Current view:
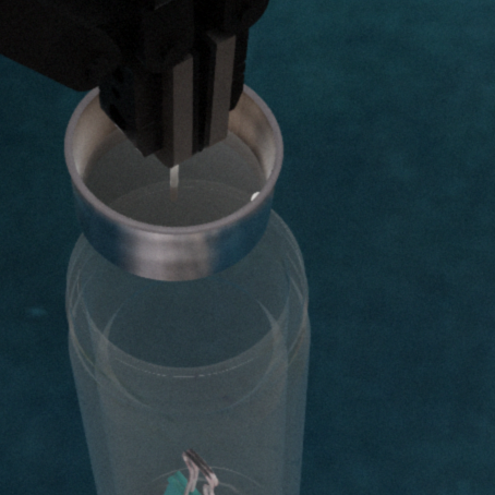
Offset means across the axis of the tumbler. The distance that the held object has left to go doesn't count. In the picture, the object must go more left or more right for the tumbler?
More right
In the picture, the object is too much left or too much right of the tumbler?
Too much left
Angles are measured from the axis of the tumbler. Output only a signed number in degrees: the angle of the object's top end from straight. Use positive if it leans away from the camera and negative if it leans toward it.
1.8
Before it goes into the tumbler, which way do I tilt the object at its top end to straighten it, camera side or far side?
Camera side
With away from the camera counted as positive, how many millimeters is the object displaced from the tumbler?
2.9 mm
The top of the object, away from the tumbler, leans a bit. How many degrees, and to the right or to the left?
3.1° to the right
